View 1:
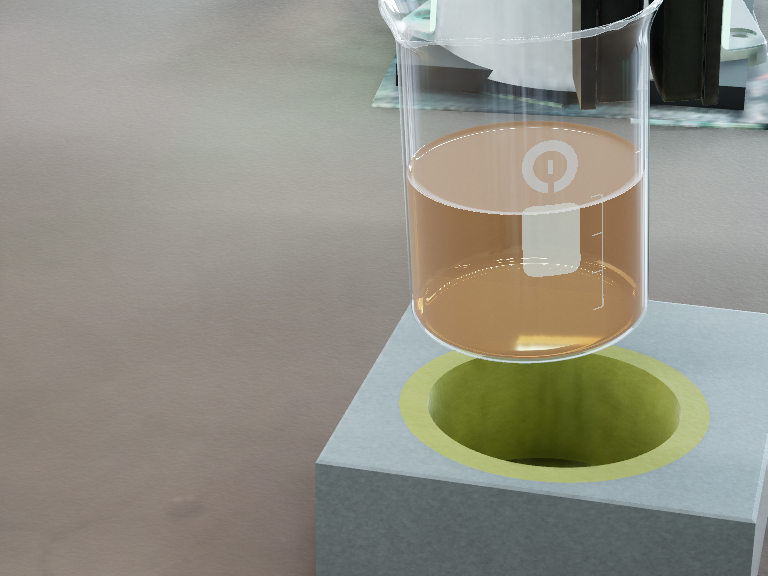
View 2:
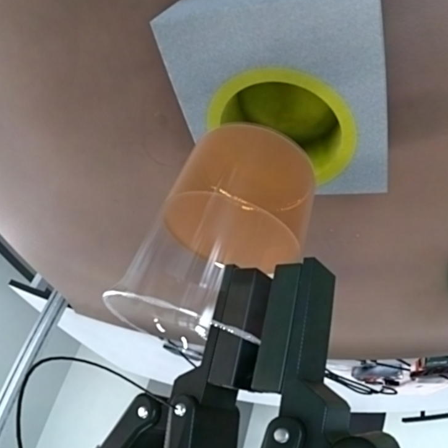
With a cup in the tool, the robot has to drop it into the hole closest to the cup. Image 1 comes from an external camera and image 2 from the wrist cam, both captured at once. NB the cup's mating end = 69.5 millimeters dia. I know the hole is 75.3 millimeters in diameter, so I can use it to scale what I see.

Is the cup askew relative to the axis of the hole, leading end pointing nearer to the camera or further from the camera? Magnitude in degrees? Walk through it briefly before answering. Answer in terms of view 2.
Leading end at [254, 168]
50 mm back along its center line: [226, 244]
If it were straight, that would be at [230, 241]
The difference has a component of 3.9 px further from the camera
At about 1.13 px/mm, that's 3.9 / 1.13 = 3.5 mm
Its tail end leans asin(3.5 / 50) = 4° that way, so its leading end points nearer to the camera
=> Nearer, 4°
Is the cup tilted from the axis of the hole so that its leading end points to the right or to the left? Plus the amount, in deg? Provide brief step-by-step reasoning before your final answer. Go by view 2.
Leading end at [254, 168]
50 mm back along its center line: [226, 244]
If it were straight, that would be at [230, 241]
The difference has a component of 2.9 px to the left
At about 2.19 px/mm, that's 2.9 / 2.19 = 1.3 mm
Its tail end leans asin(1.3 / 50) = 1° that way, so its leading end points to the right
=> Right, 1°
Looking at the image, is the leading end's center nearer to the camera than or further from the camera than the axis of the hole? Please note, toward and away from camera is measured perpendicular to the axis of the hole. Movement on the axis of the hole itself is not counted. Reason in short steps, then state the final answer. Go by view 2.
View 2: leading end at [254, 168], hole at [279, 136]
View 1: leading end at [529, 312], hole at [554, 404]
Let g be the gap along the axis, d the offset away from view 2's camera, and s the offset to the right in view 2
s ≈ -8.1 mm
In view 2 it looks 20.4 mm out along the axis: 0.63 g + 0.77 d + 0.02 s = 20.4
In view 1 it looks 26.6 mm out along the axis: 0.89 g - 0.38 d - 0.26 s = 26.6
Solving: g = 28.8 mm, d = 3.1 mm
=> Further
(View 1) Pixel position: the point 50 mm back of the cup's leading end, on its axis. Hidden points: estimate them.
[525, 155]
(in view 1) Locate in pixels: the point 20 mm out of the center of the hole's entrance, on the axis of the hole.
[556, 344]
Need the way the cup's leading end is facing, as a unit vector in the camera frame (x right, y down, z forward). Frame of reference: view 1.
[0.06, 0.89, 0.45]
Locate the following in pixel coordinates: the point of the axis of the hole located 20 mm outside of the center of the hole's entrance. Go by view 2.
[273, 158]
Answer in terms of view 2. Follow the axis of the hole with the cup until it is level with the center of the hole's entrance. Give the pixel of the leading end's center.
[265, 135]
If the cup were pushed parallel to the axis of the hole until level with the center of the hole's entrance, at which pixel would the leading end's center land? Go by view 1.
[526, 399]
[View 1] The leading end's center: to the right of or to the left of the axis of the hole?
Left
